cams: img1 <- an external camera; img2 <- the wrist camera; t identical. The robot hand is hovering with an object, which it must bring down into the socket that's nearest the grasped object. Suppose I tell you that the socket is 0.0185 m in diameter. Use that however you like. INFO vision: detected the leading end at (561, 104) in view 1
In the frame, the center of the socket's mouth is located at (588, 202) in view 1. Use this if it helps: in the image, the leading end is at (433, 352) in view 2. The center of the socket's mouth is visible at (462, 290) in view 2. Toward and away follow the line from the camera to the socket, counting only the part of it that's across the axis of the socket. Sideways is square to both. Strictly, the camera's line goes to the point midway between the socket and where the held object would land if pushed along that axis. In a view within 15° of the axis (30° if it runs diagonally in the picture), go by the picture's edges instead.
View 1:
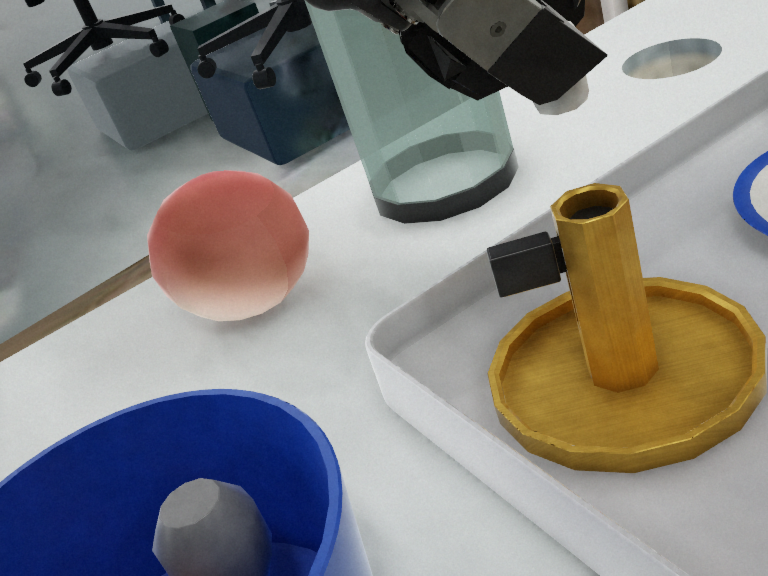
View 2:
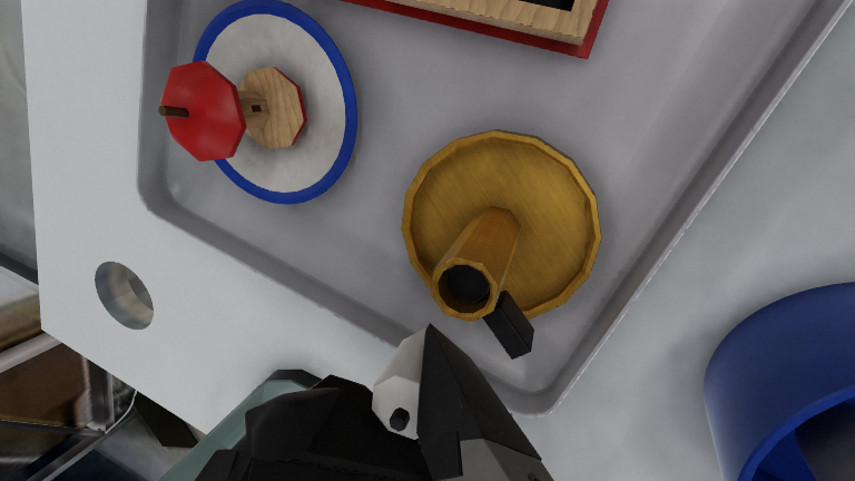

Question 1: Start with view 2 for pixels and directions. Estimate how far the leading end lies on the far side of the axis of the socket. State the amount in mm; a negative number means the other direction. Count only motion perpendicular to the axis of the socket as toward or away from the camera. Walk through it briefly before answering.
View 2: leading end at (433, 352), socket at (462, 290)
View 1: leading end at (561, 104), socket at (588, 202)
Let g be the gap along the axis, d the offset away from view 2's camera, and s the offset to the right in view 2
s ≈ 0.8 mm
In view 2 it looks 18.4 mm out along the axis: 0.49 g + 0.87 d = 18.4
In view 1 it looks 30.1 mm out along the axis: 0.87 g + 0.39 d - 0.3 s = 30.1
Solving: g = 34.0 mm, d = 2.0 mm
Answer: +2.0

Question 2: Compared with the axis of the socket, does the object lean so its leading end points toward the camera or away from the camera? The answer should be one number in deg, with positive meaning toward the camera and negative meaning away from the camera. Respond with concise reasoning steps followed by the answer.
If it were straight, the object would be seen about 39° from end-on
It's seen about 38° from end-on
Its back end leans 39 - 38 = 1° toward the camera, so its leading end points away from the camera
Answer: -1
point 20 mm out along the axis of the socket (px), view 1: (576, 145)
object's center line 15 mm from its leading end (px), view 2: (415, 388)
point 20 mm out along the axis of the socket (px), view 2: (447, 319)
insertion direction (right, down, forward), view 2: [0.31, -0.32, 0.89]
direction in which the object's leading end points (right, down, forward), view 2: [0.29, -0.32, 0.90]
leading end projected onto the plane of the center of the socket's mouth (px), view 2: (462, 296)
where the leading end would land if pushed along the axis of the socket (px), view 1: (582, 201)

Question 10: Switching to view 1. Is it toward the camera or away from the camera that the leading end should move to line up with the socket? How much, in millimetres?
toward, 1.2 mm

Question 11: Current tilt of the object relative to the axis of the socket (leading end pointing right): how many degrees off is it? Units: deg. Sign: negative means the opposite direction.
0

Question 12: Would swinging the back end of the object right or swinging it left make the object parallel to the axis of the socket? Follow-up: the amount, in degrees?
0 deg

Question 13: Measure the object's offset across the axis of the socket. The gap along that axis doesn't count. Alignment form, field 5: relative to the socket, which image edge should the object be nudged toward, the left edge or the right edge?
Right edge

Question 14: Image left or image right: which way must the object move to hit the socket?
Image right
